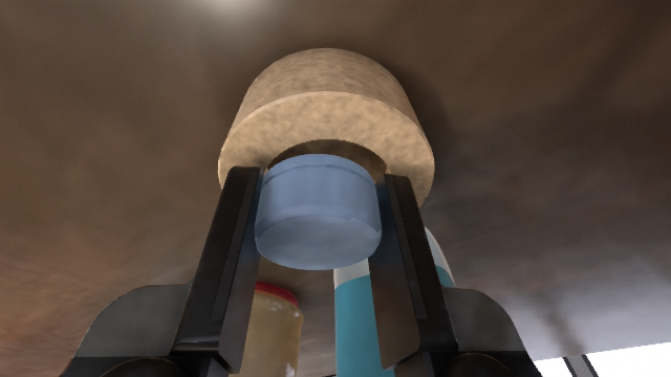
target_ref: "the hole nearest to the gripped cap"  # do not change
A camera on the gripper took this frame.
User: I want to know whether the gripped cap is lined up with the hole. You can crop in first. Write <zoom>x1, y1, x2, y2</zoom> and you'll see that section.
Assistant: <zoom>150, 0, 450, 300</zoom>
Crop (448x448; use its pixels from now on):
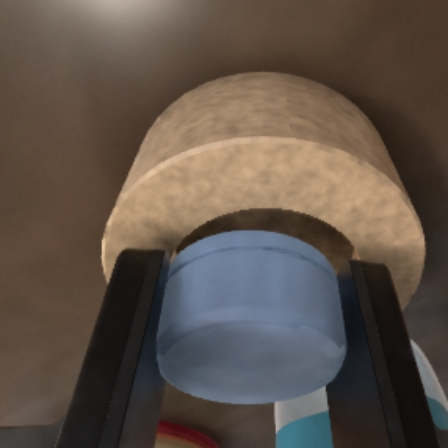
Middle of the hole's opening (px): (266, 287)
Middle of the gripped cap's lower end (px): (251, 290)
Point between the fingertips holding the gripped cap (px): (252, 290)
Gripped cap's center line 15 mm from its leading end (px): (251, 365)
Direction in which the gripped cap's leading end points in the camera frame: [-0.04, -0.78, 0.63]
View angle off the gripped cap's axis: 52°
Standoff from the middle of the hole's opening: 2 mm
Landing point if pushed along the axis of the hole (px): (252, 281)
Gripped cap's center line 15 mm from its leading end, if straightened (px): (250, 361)
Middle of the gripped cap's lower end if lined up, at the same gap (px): (266, 296)
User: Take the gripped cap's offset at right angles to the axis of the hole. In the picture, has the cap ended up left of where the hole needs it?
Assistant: Yes
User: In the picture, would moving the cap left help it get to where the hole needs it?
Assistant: No
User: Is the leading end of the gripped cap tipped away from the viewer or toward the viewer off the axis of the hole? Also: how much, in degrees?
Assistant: Toward, 5°
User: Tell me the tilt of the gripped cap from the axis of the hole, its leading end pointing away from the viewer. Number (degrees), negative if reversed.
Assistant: -5
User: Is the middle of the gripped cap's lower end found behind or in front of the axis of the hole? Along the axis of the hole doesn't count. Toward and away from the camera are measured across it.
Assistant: In front
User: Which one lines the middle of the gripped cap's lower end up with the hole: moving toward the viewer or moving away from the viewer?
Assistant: Away
